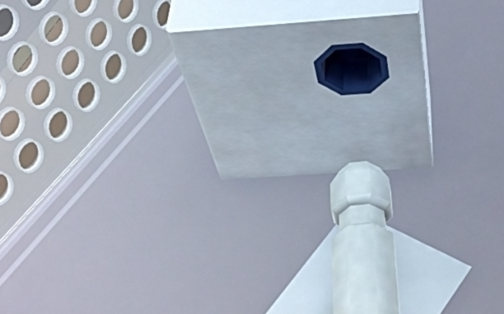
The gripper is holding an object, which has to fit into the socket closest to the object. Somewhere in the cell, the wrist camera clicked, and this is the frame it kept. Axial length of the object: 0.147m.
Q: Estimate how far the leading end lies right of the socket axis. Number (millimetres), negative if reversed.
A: 2.3
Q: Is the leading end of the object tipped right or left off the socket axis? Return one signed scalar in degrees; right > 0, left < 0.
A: -3
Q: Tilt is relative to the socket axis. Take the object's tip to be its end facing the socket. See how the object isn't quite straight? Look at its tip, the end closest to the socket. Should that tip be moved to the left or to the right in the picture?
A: Right
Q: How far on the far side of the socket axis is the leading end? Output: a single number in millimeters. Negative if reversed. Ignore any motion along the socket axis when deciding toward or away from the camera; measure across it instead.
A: -5.1
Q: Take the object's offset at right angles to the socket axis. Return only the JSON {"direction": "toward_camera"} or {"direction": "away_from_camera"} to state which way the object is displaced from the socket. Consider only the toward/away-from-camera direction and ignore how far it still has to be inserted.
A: {"direction": "toward_camera"}
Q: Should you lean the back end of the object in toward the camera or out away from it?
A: away
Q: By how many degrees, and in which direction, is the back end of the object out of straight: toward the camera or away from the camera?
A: 2°, toward the camera
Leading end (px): (360, 173)
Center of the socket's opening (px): (351, 69)
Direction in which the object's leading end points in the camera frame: [-0.02, -0.77, 0.64]
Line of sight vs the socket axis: 46°
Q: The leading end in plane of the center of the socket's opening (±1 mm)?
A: No
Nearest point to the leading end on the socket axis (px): (348, 188)
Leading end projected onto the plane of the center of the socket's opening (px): (362, 54)
